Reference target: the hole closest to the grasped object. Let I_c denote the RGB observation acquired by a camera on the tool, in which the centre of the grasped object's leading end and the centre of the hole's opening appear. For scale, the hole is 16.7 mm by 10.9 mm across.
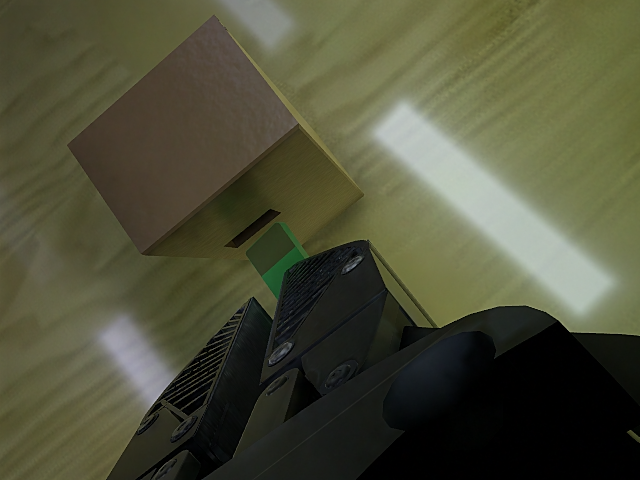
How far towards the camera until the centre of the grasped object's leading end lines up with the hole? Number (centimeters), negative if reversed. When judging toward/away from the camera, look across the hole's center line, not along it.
-0.04
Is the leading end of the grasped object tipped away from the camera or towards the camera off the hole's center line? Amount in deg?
6° towards
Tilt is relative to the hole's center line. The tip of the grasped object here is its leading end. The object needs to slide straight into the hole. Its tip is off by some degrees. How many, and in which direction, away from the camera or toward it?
6 degrees, toward the camera.
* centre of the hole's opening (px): (253, 229)
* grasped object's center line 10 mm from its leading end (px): (284, 262)
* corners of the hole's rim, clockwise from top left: (223, 246), (270, 208), (281, 212), (237, 248)
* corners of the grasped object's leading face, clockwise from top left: (243, 246), (277, 220), (283, 220), (250, 245)
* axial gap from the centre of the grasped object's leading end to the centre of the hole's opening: 0.28 cm
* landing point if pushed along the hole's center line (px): (257, 225)
